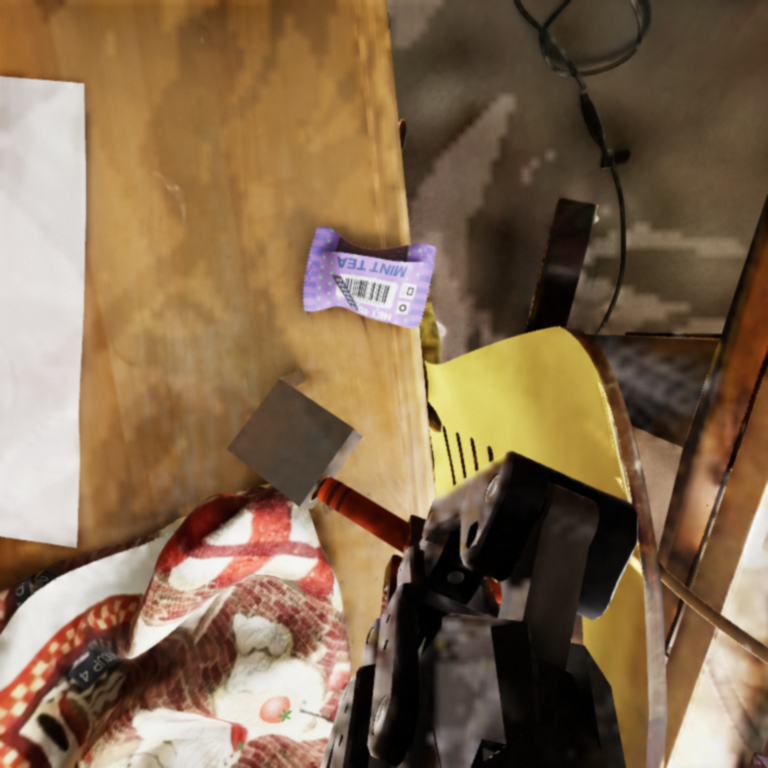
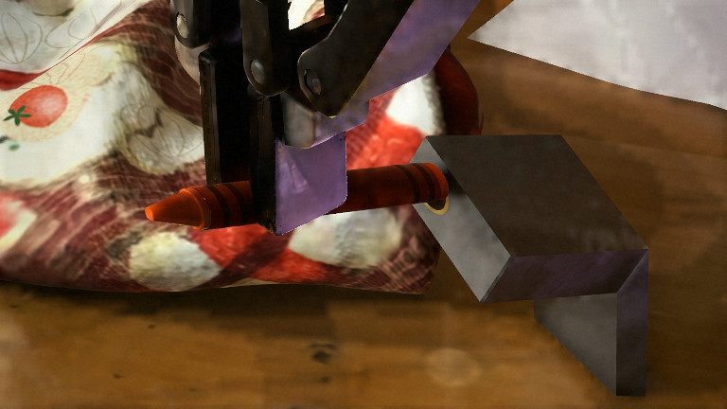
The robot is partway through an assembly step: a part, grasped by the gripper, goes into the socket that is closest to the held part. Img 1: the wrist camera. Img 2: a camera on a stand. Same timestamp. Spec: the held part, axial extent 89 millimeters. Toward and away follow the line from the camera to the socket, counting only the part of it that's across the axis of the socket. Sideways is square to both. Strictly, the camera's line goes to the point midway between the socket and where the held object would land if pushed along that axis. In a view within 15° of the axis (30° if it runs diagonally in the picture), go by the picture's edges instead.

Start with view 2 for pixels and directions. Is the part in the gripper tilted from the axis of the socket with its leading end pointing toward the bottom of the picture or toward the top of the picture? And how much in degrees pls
Up, 3 degrees

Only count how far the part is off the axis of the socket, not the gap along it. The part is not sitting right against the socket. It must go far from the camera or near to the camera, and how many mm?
Far from the camera, by 5 mm.

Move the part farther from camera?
Yes

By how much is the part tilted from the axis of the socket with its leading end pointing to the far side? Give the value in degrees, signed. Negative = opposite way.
4

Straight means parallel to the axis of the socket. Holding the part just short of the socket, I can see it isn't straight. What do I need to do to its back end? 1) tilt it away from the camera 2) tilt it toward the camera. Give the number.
1
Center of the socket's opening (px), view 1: (319, 488)
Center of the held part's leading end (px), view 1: (323, 487)
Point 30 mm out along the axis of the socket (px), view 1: (370, 527)
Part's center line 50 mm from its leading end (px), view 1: (419, 546)
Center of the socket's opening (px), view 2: (431, 189)
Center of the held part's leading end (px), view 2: (436, 180)
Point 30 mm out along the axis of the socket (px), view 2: (337, 192)
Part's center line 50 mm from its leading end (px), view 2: (284, 198)
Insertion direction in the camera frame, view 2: [0.77, -0.03, 0.64]
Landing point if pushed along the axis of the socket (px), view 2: (445, 180)
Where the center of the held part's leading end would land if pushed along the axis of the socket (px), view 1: (318, 483)
